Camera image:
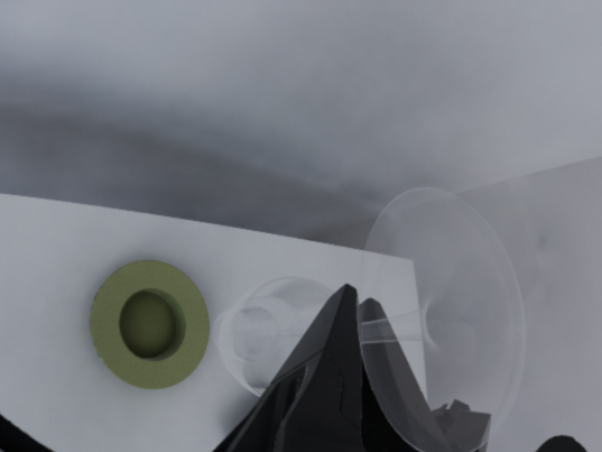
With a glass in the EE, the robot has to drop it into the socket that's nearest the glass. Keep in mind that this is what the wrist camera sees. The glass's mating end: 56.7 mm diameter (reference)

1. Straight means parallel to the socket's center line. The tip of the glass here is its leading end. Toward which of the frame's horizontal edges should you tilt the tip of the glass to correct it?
Toward the top edge

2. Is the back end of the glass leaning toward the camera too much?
Yes

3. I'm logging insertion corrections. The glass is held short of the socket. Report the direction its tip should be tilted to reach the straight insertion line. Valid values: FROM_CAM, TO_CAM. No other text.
TO_CAM

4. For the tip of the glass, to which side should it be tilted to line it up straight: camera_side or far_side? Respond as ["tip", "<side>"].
["tip", "camera_side"]

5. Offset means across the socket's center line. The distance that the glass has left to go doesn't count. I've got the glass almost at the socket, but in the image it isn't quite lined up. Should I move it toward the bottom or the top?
top

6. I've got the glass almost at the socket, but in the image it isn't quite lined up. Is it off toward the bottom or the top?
bottom

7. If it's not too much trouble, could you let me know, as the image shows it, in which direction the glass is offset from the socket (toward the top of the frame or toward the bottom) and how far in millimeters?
Toward the bottom of the frame, 11.3 mm

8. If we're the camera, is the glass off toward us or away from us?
away from us

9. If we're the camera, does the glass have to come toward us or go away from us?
toward us

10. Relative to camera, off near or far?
Far
